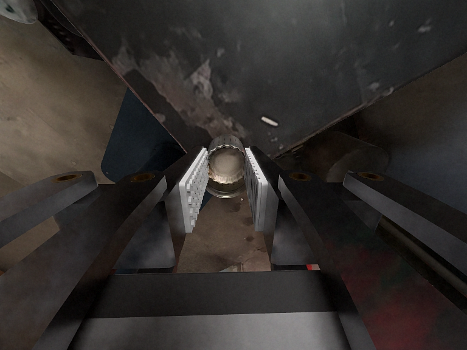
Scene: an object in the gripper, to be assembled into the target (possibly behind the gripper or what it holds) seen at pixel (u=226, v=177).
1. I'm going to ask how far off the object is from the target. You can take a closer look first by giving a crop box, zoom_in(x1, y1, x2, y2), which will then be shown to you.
zoom_in(150, 80, 300, 230)
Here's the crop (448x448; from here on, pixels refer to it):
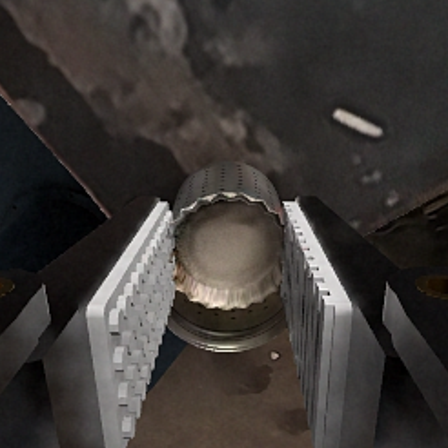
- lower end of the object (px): (228, 243)
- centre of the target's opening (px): (228, 290)
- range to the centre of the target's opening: 11.3 cm
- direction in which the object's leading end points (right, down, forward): [-0.03, -0.57, 0.82]
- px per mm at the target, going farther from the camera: 3.5
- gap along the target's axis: 1.3 mm
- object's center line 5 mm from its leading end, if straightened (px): (228, 252)
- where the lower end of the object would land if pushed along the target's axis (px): (228, 240)
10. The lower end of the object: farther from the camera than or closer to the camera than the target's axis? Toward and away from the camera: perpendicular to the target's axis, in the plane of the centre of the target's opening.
closer
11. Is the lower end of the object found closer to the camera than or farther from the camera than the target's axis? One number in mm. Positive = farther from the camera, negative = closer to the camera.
-13.1
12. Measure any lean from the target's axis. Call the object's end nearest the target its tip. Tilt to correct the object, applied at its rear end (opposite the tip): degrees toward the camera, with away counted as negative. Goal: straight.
5°
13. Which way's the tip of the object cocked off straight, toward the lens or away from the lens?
Toward
